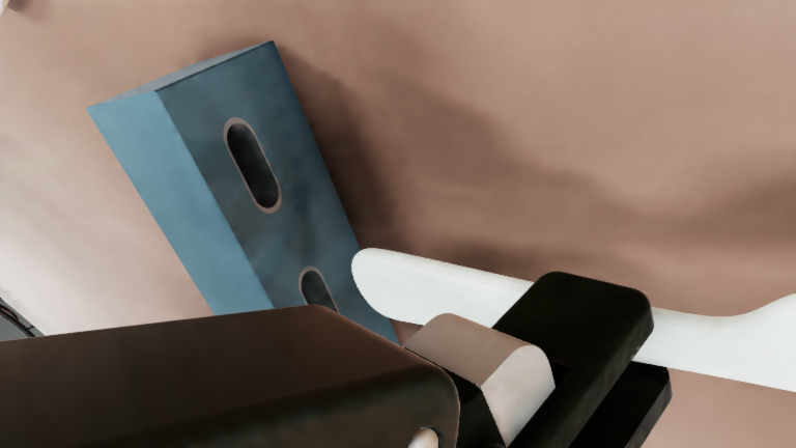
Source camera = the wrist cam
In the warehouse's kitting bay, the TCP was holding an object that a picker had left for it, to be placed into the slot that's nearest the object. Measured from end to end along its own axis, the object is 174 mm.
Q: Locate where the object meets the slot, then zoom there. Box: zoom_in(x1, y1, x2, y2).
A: zoom_in(210, 68, 590, 448)
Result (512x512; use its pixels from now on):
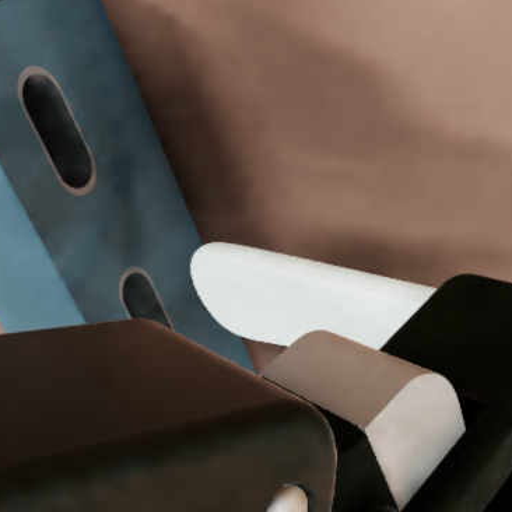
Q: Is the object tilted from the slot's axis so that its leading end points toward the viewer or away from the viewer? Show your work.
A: If it were straight, the object would be seen about 48° from end-on
It's seen about 42° from end-on
Its back end leans 48 - 42 = 6° toward the viewer, so its leading end points away from the viewer
Answer: away
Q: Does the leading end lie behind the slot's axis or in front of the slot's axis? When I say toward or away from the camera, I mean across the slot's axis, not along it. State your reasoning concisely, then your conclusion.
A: Leading end at (200, 284), slot at (149, 317)
Gap along the axis ≈ 17.7 mm
Pushed straight in, it lands at (146, 276)
Its miss has a component of 12.0 px toward the viewer
Scale that way ≈ 3.04 px/mm
Offset = 12.0 / 3.04 = 3.9 mm
Answer: in front
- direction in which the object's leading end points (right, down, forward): [-0.71, -0.05, 0.70]
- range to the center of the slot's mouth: 16.5 cm
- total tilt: 6°
